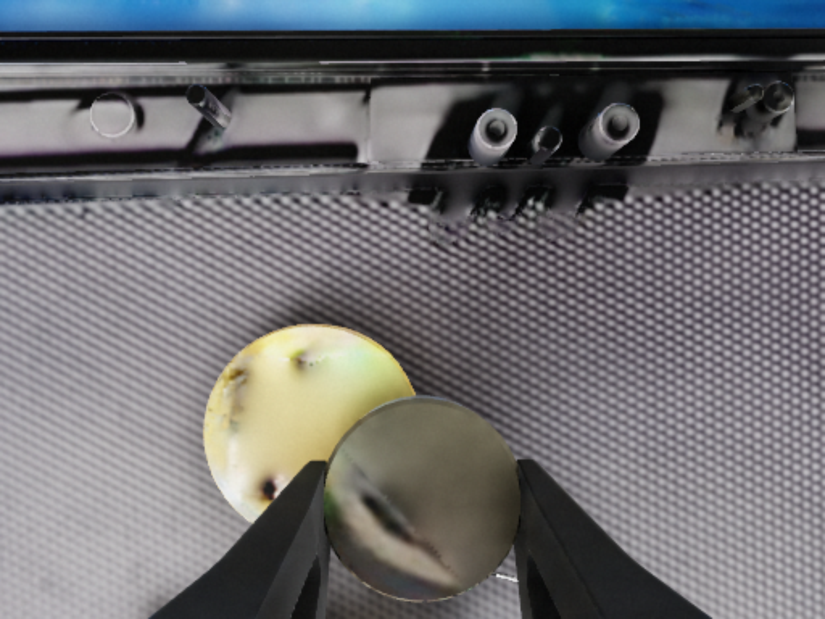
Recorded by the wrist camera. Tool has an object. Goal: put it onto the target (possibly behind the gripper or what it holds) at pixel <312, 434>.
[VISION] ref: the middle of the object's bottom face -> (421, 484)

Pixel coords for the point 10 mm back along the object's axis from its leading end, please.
(422, 501)

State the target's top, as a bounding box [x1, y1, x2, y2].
[201, 324, 423, 544]

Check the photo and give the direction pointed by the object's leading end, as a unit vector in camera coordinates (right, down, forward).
[0.00, 0.00, 1.00]

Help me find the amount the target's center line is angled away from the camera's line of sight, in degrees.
15 degrees

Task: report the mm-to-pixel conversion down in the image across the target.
5.6

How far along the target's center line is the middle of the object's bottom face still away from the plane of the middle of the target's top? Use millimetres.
Unclear when looking along the axis: about 0 to 6 mm. A side view would help.

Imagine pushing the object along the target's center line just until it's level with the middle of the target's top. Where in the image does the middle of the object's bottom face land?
(420, 480)

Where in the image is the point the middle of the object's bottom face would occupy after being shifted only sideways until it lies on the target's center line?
(310, 437)

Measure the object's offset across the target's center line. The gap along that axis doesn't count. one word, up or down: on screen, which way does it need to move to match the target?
up

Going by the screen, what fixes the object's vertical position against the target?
Bring it higher
